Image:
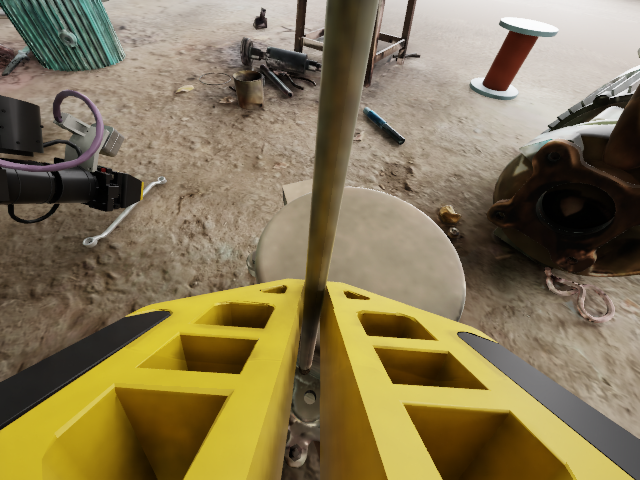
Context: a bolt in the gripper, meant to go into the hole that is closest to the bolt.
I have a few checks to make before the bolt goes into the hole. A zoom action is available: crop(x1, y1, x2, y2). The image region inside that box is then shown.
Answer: crop(260, 320, 360, 420)
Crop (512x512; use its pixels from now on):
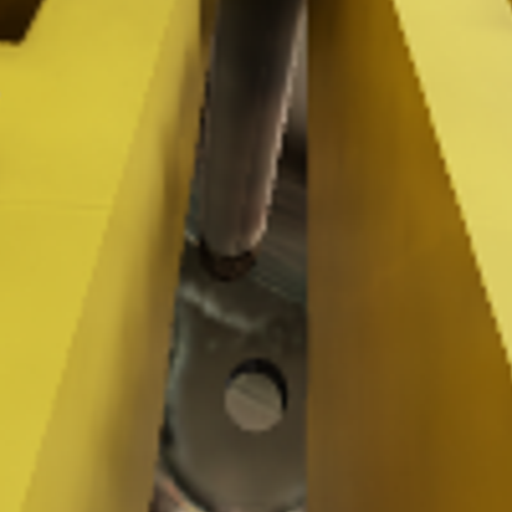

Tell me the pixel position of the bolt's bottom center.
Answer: [227, 250]

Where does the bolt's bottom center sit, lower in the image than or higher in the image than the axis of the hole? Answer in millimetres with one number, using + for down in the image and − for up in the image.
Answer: -8

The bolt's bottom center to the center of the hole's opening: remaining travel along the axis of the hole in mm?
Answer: Hard to tell from nearly end-on: about 15 to 31 mm. A look from the side would settle it.

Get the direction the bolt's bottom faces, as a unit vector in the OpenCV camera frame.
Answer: [-0.09, 0.69, 0.72]

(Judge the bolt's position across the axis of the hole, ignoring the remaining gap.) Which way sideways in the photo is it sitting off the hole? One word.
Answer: left

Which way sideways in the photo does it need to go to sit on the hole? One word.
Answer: right

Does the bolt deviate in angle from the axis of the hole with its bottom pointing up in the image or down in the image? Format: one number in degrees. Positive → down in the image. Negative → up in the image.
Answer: 6

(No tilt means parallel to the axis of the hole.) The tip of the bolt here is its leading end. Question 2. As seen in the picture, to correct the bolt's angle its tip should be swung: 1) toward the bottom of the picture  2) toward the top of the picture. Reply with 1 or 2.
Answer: 2

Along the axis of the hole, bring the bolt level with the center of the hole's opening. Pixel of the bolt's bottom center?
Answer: [223, 298]

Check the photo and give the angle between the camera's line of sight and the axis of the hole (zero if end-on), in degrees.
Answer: 7 degrees

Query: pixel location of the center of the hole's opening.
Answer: [256, 394]

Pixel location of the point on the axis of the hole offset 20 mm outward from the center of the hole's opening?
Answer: [265, 363]

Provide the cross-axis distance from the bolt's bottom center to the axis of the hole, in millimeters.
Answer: 9 mm
